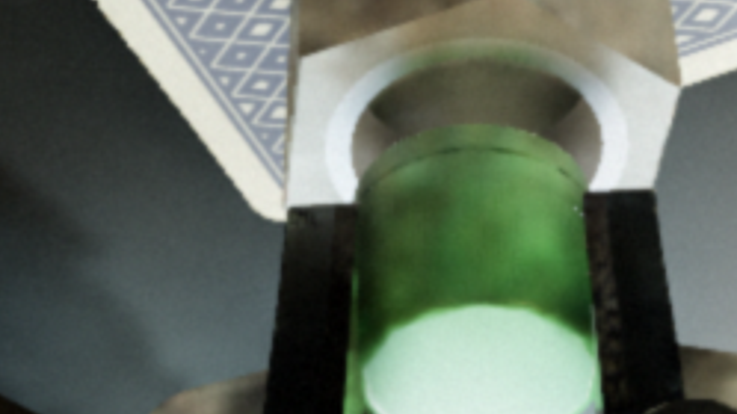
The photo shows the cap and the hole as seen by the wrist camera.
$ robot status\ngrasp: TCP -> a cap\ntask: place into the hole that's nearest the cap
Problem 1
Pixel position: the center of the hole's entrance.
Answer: (476, 151)
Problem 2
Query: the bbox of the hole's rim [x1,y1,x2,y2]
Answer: [350, 57, 603, 237]
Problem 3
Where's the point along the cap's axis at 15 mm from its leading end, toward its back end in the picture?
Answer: (476, 317)
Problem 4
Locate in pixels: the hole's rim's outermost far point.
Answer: (480, 237)
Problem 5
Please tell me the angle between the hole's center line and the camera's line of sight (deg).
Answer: 45
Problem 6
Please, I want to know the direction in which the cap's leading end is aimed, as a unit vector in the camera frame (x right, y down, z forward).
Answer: [-0.02, -0.76, 0.65]
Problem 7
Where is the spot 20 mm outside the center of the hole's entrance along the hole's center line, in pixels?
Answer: (483, 293)
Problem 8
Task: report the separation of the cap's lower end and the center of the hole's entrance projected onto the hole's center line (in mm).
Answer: 5.6
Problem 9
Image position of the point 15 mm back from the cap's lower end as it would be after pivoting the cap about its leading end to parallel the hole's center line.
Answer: (476, 314)
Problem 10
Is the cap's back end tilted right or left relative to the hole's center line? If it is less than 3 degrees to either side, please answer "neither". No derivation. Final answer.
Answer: neither
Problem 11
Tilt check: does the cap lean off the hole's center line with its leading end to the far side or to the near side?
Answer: near side
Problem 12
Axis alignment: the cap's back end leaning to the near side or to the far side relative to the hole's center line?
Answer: far side
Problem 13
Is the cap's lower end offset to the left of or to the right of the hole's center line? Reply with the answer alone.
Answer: left
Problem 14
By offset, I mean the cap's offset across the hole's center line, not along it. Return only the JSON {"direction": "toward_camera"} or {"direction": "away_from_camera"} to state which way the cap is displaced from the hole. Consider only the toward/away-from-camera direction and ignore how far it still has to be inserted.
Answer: {"direction": "away_from_camera"}
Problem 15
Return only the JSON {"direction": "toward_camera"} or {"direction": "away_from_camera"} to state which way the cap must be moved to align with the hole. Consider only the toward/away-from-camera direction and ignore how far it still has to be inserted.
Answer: {"direction": "toward_camera"}
